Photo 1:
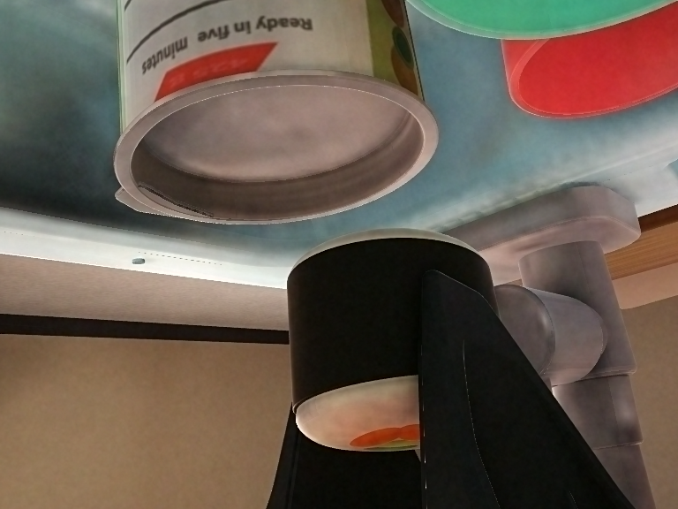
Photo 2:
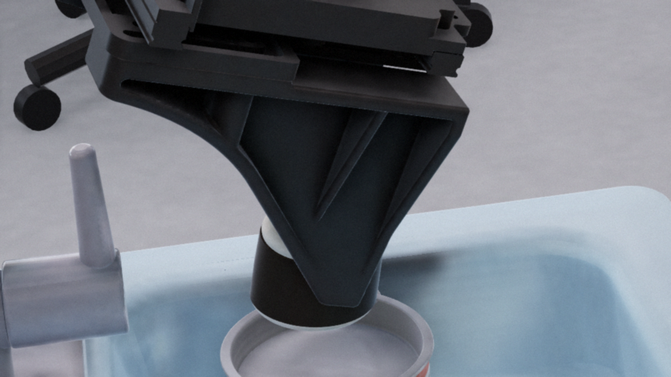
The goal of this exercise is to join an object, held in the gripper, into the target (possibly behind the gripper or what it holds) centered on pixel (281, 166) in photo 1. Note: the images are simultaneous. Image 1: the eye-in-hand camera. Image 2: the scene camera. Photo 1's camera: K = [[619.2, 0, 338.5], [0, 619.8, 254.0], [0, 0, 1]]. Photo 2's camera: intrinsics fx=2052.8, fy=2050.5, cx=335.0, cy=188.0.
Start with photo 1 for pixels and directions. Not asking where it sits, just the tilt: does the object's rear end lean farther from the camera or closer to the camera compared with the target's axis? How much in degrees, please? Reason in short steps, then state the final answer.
If it were straight, the object would be seen about 74° from end-on
It's seen about 63° from end-on
Its rear end leans 74 - 63 = 11° closer to the camera, so its leading end points farther from the camera
Final answer: Closer, 11°
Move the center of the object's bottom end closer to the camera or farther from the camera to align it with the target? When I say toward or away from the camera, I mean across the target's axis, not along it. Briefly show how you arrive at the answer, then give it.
Photo 1: leading end at (387, 259), target at (281, 166)
Photo 2: leading end at (311, 307), target at (326, 345)
Let g be the gap along the axis, d the offset away from photo 1's camera, and s the offset to the right in photo 1
s ≈ 18.2 mm
In photo 1 it looks 19.2 mm out along the axis: 0.9 g + 0.43 d - 0.03 s = 19.2
In photo 2 it looks -3.6 mm across the axis (right is positive): -0.83 d - 0.56 s = -3.6
Solving: g = 25.7 mm, d = -7.9 mm
Final answer: Farther
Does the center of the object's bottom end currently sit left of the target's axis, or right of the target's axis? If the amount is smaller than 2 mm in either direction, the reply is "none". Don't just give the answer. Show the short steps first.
Leading end at (387, 259), target at (281, 166)
Gap along the axis ≈ 25.7 mm
Pushed straight in, it lands at (367, 136)
Its miss has a component of 89.0 px right
Scale that way ≈ 4.89 px/mm
Offset = 89.0 / 4.89 = 18.2 mm
Final answer: Right
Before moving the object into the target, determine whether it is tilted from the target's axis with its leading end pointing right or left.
Right
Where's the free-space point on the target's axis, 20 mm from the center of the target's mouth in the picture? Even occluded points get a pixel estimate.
(292, 256)
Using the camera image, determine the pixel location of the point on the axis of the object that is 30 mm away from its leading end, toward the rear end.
(410, 422)
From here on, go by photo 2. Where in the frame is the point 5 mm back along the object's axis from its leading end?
(312, 294)
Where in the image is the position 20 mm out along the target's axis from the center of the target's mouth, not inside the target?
(321, 290)
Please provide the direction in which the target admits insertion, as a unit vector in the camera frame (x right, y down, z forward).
[0.07, 0.88, 0.46]
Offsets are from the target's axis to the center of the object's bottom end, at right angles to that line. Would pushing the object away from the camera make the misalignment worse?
No
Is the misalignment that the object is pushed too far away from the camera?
No
